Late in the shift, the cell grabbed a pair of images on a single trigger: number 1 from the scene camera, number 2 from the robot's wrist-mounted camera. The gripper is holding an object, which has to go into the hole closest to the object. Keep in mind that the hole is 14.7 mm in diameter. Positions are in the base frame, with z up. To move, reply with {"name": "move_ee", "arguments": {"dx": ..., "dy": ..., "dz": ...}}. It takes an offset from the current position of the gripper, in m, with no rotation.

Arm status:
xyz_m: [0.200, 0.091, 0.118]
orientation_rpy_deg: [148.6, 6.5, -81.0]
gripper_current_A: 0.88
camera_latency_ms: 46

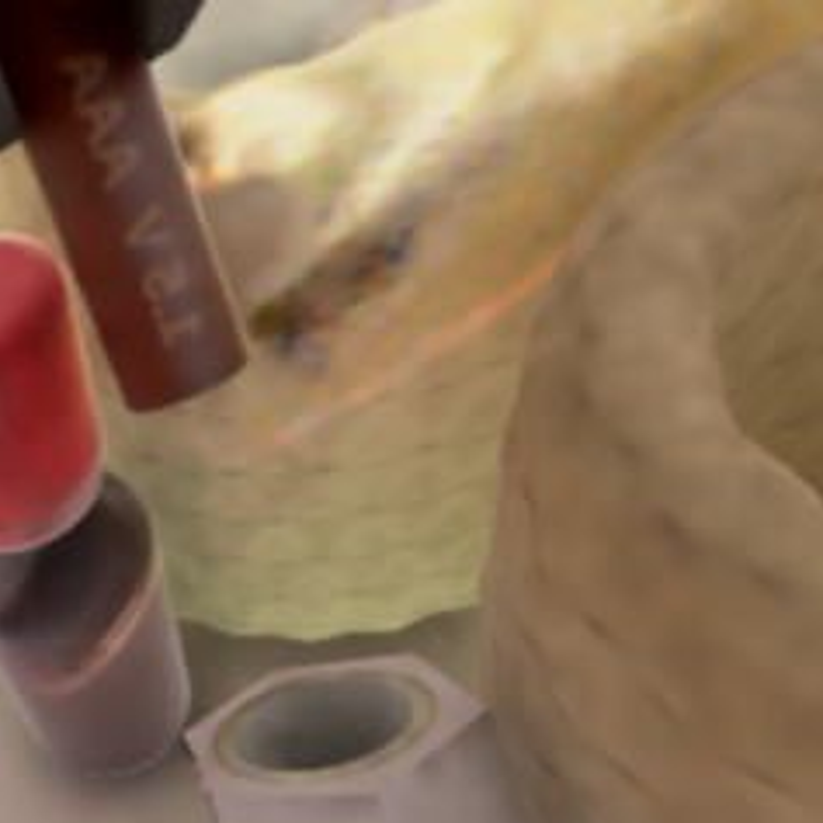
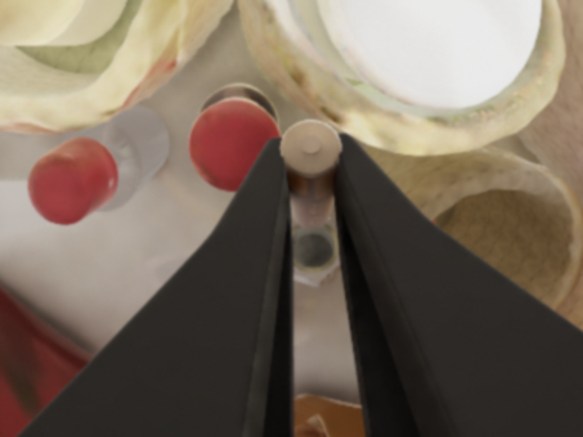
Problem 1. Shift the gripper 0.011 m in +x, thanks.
{"name": "move_ee", "arguments": {"dx": 0.011, "dy": 0.000, "dz": 0.000}}
